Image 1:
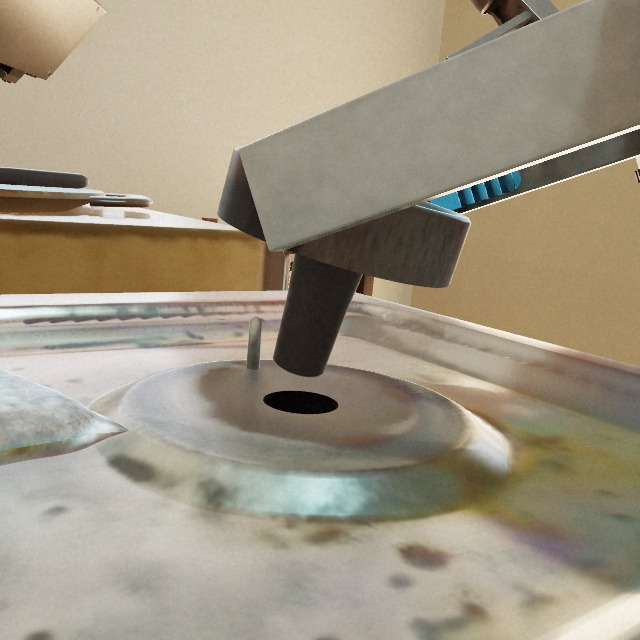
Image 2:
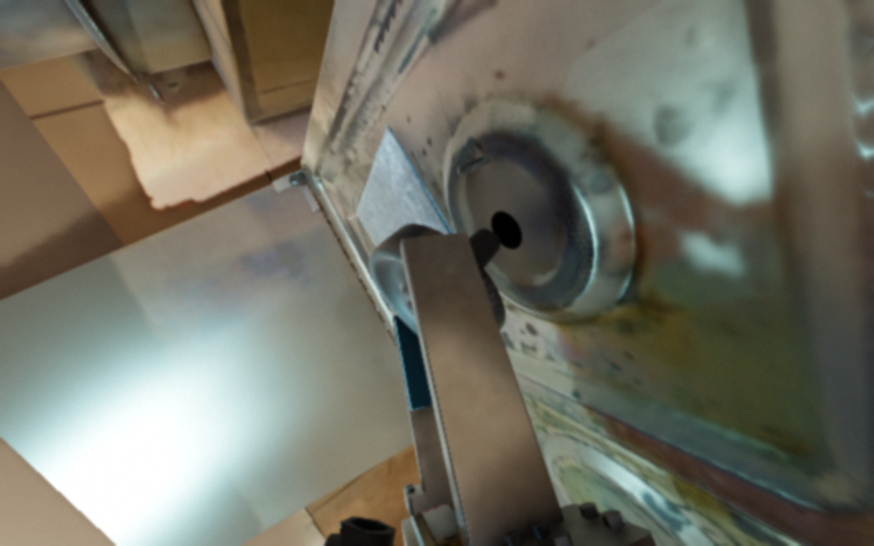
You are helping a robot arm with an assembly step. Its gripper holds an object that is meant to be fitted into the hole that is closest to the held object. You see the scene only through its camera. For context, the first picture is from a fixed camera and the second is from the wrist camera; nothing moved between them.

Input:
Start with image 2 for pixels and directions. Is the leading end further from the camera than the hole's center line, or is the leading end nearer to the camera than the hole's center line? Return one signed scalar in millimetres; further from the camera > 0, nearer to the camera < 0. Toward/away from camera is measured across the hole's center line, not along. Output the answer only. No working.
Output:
+2.2

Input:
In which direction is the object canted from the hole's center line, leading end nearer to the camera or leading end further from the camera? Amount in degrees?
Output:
further, 4.4°

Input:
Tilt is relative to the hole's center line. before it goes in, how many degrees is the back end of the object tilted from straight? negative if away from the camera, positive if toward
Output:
+4.4°

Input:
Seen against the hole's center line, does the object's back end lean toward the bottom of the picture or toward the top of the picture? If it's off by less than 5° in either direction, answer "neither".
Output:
down

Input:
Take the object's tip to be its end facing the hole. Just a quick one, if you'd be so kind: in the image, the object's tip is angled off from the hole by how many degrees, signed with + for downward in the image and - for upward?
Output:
-11.4°

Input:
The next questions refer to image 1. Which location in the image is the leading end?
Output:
[297, 367]

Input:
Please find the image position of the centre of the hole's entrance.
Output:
[300, 401]

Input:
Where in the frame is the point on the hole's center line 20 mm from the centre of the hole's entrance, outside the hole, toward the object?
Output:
[306, 332]

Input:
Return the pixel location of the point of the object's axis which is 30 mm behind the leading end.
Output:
[329, 264]

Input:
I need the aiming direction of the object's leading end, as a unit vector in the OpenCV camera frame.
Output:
[-0.29, 0.93, 0.24]

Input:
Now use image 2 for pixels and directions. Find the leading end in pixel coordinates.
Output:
[488, 239]

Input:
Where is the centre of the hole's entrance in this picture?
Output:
[506, 230]

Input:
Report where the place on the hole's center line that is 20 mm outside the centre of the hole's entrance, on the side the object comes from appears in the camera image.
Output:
[477, 248]

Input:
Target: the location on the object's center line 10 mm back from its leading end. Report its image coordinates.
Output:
[477, 251]

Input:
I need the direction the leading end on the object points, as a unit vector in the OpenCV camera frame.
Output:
[0.64, -0.62, 0.45]

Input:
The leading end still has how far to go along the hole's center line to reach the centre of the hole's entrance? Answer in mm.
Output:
10.3 mm

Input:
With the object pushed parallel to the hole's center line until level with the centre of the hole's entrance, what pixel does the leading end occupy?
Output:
[503, 231]

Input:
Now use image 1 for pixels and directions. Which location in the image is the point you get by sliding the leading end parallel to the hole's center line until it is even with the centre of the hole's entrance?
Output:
[294, 402]

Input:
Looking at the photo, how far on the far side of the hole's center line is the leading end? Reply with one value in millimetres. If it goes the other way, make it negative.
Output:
-1.4

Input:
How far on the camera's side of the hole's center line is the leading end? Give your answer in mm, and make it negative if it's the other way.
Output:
+1.4
